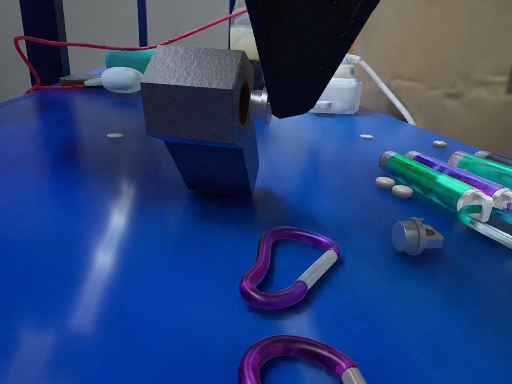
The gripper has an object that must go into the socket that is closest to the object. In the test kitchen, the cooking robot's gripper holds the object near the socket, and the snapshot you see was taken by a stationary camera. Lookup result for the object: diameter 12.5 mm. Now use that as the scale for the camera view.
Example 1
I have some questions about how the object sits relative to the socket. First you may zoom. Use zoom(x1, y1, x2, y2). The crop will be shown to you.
zoom(210, 40, 310, 140)
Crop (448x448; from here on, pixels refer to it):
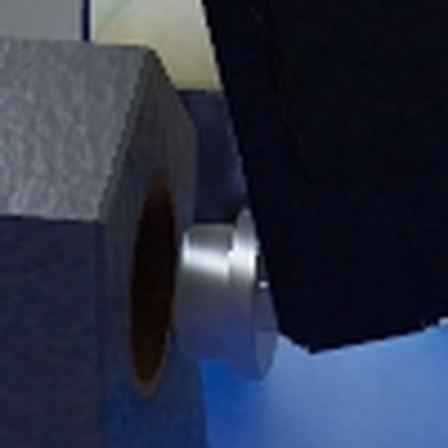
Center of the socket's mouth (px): (154, 284)
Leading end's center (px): (188, 292)
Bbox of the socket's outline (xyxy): [130, 182, 175, 383]
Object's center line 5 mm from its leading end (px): (252, 295)
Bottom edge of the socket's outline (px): (146, 384)
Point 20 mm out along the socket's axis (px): (413, 306)
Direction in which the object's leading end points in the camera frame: [-0.98, -0.09, 0.18]
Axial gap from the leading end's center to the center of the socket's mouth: 3.0 mm
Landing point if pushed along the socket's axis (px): (149, 288)
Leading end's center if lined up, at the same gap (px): (192, 287)
